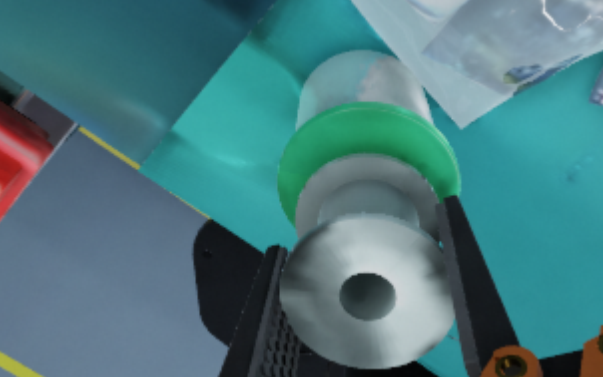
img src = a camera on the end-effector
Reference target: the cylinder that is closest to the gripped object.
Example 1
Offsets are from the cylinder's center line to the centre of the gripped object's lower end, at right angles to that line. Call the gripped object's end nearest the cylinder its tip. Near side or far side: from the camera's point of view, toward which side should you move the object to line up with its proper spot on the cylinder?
Near side

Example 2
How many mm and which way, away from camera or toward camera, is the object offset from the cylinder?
5.3 mm away from the camera.

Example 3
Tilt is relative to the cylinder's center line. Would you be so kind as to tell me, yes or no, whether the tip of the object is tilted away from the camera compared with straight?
Yes

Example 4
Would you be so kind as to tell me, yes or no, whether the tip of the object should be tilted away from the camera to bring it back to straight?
No

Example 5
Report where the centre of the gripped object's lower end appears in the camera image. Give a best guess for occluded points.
(368, 218)

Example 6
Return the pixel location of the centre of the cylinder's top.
(368, 188)

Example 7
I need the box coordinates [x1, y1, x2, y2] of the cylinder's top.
[277, 107, 461, 261]

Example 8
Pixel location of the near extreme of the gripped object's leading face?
(366, 152)

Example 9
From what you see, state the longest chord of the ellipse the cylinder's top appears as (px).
185 px

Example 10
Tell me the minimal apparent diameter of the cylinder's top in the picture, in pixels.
154 px

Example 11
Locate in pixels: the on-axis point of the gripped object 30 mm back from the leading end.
(367, 274)

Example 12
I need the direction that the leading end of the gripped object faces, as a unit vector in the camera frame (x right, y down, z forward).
[0.09, -0.28, 0.96]

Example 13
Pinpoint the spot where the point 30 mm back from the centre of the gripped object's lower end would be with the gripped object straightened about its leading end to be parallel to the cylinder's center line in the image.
(369, 283)

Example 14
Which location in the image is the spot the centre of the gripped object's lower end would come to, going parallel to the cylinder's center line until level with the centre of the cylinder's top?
(367, 201)

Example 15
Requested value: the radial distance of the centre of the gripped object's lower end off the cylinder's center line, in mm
5.3 mm
